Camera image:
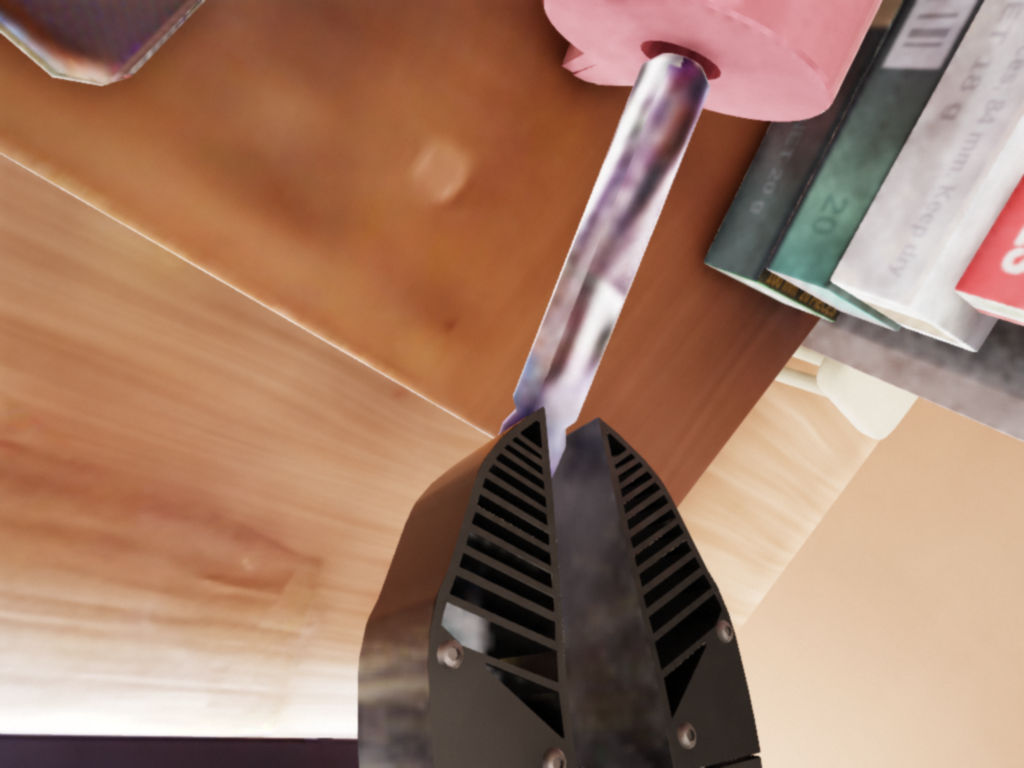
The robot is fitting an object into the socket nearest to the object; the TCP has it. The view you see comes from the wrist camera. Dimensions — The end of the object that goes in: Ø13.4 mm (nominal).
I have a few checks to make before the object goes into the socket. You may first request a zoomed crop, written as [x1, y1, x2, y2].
[490, 0, 920, 430]
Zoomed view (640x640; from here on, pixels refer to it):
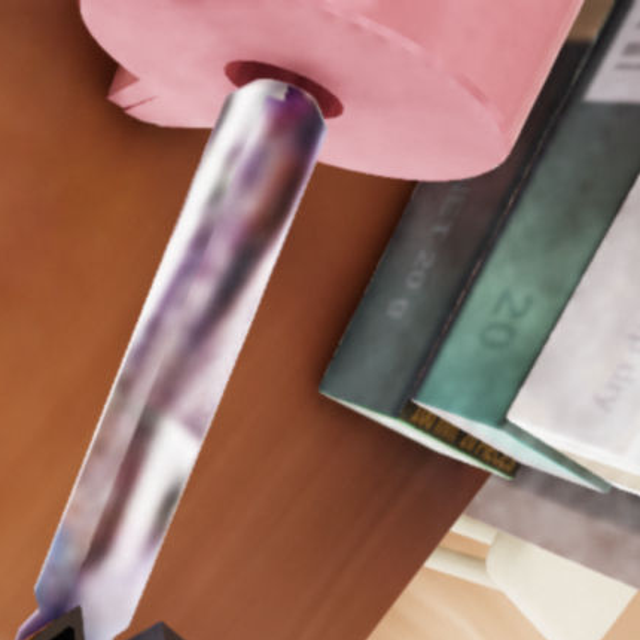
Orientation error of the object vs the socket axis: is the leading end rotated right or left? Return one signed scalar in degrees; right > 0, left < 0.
-1.2
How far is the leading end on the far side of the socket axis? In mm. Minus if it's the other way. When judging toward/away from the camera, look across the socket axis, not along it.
-5.4
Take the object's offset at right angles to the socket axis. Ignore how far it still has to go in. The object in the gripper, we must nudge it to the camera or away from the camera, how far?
Away from the camera, 5.4 mm.
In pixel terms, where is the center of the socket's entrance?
(283, 90)
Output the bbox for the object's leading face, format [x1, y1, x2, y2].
[241, 72, 328, 114]
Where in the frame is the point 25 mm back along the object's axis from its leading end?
(203, 299)
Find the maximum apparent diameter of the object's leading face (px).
91
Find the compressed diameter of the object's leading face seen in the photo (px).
29
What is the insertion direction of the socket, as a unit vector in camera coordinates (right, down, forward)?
[0.36, -0.90, -0.26]
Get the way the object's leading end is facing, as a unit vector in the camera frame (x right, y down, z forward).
[0.34, -0.91, -0.25]
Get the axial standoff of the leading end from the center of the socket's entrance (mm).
1.8
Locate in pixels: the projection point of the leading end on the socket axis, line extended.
(276, 105)
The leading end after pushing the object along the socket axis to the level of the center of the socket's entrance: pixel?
(291, 78)
